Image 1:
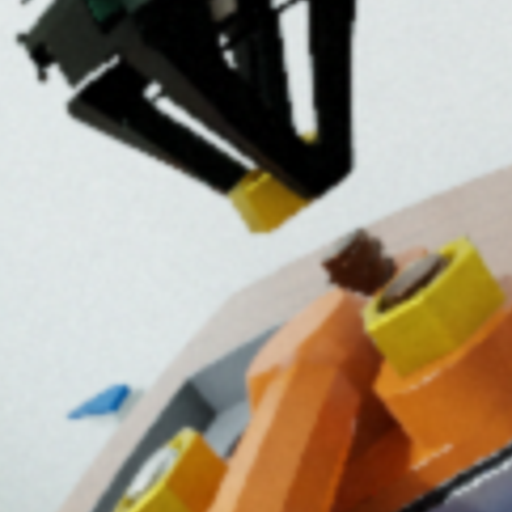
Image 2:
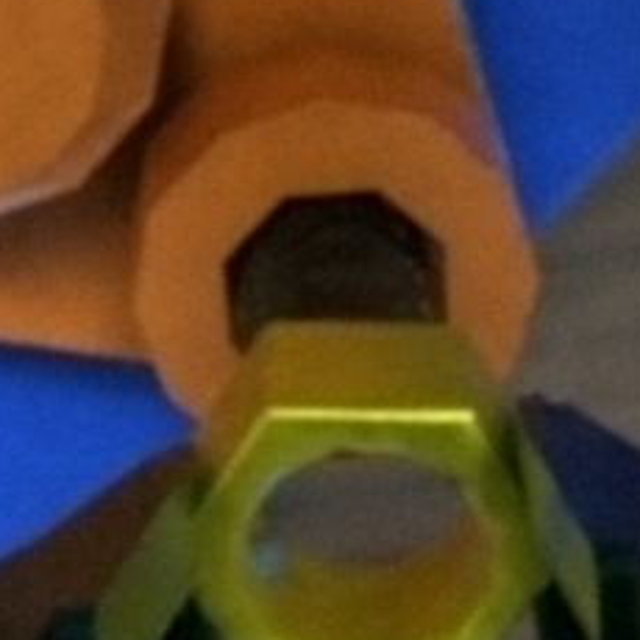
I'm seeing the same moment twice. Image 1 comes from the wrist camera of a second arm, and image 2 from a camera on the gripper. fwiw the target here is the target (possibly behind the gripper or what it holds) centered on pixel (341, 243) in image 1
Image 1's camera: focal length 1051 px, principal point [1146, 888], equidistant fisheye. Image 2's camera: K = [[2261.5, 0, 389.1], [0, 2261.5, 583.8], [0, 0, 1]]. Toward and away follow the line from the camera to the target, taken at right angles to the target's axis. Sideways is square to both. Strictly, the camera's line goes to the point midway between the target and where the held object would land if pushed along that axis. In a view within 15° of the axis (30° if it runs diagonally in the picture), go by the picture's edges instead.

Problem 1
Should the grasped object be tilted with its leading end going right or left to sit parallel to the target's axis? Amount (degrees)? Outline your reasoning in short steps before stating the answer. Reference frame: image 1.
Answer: Leading end at [300, 200]
10 mm back along its center line: [284, 175]
If it were straight, that would be at [283, 175]
The difference has a component of 0.8 px right
At about 3.64 px/mm, that's 0.8 / 3.64 = 0.2 mm
Its rear end leans asin(0.2 / 10) = 1° that way, so its leading end points left
So: Right, 1°
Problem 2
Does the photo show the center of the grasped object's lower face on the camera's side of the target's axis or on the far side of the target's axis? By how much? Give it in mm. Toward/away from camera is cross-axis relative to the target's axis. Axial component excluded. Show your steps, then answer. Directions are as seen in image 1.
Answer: Image 1: leading end at [300, 200], target at [341, 243]
Image 2: leading end at [361, 465], target at [344, 389]
Let g be the gap along the axis, d the offset away from image 1's camera, and s the offset to the right in image 1
s ≈ -3.1 mm
In image 1 it looks 19.5 mm out along the axis: 0.98 g + 0.19 d = 19.5
In image 2 it looks 0.5 mm across the axis (right is positive): 0.9 d - 0.45 s = 0.5
Solving: g = 20.1 mm, d = -1.0 mm
So: Camera's side, 1.0 mm
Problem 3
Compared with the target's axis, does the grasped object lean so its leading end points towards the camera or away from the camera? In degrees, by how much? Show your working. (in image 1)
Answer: If it were straight, the grasped object would be seen about 82° from end-on
It's seen about 79° from end-on
Its rear end leans 82 - 79 = 3° towards the camera, so its leading end points away from the camera
So: Away, 3°
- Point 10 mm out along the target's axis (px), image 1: [325, 219]
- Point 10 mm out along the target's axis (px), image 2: [352, 440]
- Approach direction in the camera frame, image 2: [-0.09, -0.56, 0.82]
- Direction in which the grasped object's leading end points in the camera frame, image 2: [-0.03, -0.56, 0.83]
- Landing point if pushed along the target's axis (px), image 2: [344, 361]
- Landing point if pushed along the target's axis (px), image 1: [333, 251]
